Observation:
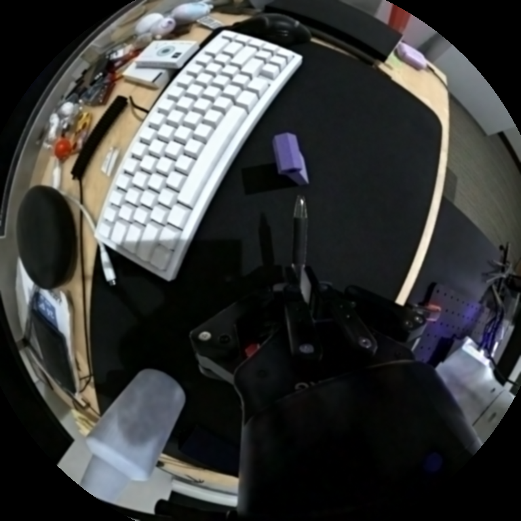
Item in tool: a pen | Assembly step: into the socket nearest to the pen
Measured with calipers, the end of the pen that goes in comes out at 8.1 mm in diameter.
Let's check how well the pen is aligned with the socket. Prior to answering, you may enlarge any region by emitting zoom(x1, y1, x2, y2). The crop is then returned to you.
zoom(250, 150, 350, 250)
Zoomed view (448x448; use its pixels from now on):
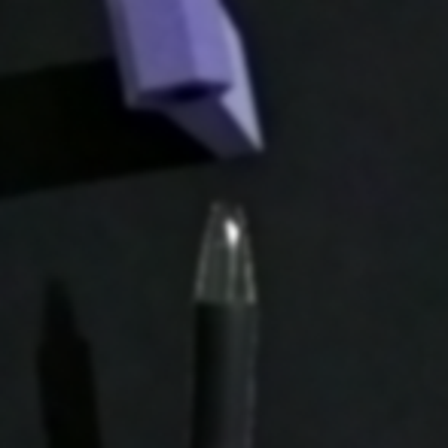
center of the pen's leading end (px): (227, 201)
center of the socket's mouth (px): (181, 95)
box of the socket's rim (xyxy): [152, 86, 210, 104]
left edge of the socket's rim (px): (152, 100)
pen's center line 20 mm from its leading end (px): (224, 316)
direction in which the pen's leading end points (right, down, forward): [-0.02, -0.93, -0.36]
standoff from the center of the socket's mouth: 19.9 mm
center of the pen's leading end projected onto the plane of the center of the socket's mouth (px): (206, 91)

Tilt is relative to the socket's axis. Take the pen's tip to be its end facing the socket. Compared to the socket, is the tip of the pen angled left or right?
Right.

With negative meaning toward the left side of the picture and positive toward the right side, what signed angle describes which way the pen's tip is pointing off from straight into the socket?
+10.2°

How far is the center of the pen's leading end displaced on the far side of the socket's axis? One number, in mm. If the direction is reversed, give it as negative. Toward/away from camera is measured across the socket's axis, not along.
-0.3

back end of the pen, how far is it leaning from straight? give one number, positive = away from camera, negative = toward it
+11.1°
